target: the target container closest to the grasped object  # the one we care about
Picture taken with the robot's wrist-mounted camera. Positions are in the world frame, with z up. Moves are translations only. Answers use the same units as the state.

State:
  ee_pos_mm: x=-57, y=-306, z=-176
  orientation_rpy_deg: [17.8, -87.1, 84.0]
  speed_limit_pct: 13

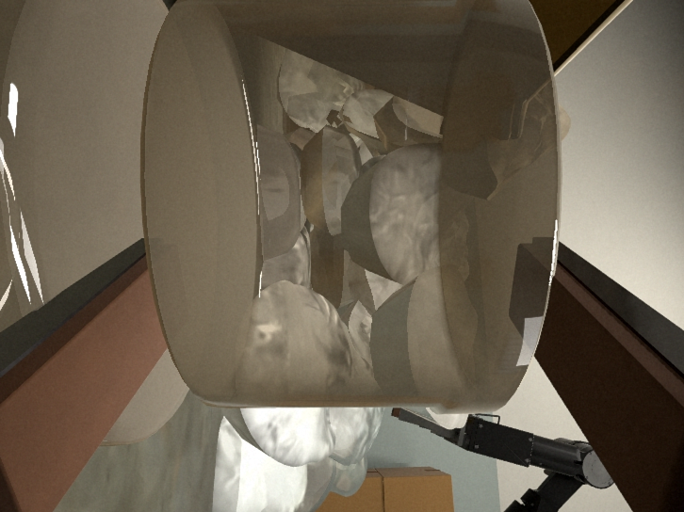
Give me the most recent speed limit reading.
13%
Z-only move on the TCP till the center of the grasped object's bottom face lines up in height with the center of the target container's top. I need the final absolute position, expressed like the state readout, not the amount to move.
x=-57, y=-306, z=-186
